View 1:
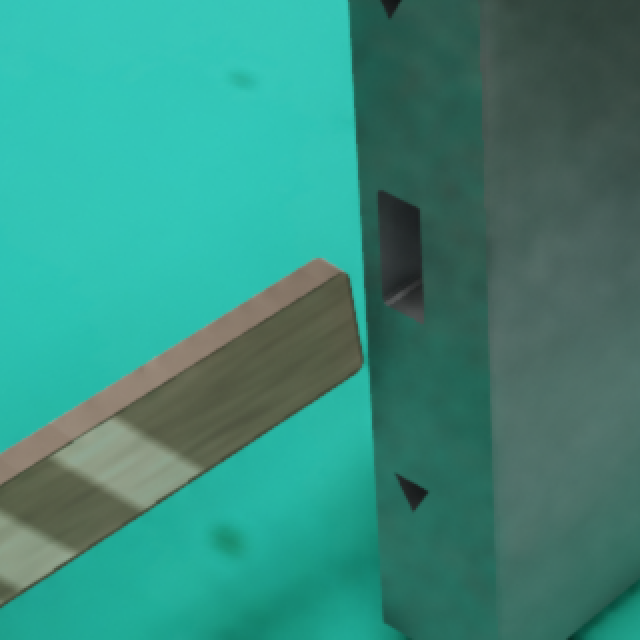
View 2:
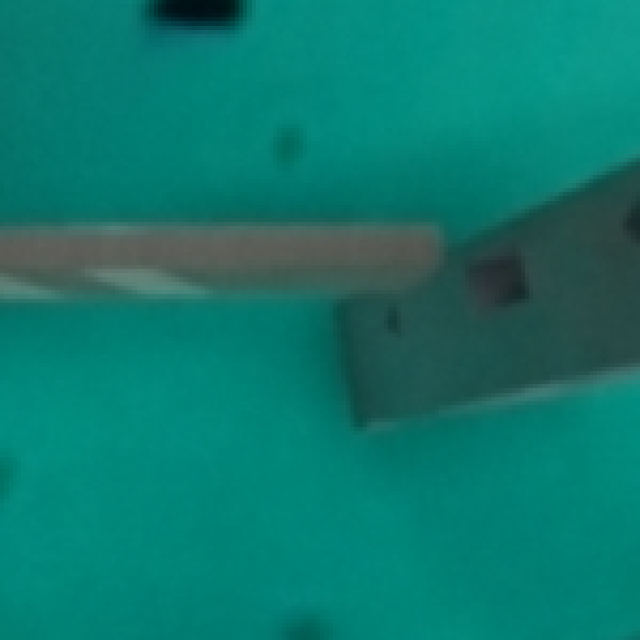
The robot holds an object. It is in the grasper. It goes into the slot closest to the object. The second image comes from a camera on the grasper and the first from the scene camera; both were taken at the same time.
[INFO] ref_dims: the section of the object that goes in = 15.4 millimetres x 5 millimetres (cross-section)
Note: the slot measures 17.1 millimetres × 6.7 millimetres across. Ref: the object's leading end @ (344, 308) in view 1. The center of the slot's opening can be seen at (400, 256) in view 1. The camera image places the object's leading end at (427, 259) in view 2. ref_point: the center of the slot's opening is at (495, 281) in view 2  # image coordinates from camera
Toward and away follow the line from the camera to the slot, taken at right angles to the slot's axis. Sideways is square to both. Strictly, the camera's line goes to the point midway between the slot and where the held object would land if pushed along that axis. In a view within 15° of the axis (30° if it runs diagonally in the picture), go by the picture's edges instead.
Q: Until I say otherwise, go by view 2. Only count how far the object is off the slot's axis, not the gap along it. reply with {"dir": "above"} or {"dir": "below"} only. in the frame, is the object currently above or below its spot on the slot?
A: {"dir": "above"}

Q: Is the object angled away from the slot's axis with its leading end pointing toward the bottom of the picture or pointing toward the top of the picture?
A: down

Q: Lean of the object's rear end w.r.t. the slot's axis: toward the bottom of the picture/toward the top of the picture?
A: up

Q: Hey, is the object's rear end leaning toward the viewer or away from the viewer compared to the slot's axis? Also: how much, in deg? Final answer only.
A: away, 6°

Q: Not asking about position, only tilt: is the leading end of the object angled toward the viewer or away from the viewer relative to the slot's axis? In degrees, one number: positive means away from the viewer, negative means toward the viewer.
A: -6

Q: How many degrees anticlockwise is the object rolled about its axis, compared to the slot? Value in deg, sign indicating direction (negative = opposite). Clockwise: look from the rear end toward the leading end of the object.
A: 4

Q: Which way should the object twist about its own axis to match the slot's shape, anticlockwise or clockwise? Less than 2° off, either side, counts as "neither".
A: clockwise

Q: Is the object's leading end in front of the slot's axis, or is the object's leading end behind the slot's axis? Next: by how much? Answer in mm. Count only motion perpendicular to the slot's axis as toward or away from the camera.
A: behind, 7 mm

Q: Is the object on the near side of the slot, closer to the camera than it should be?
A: No

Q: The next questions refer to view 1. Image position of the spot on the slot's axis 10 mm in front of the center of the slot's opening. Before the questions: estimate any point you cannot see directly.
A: (343, 296)

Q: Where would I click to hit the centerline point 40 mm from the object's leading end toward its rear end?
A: (76, 479)

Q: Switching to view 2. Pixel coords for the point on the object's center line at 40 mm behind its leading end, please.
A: (101, 262)

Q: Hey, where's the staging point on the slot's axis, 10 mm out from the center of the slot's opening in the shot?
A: (418, 292)

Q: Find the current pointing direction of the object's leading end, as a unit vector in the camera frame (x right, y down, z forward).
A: [0.98, -0.02, 0.17]

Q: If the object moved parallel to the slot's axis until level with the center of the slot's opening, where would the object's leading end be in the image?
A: (467, 253)

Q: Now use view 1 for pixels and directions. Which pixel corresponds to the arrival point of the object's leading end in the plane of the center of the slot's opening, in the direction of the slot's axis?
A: (374, 287)
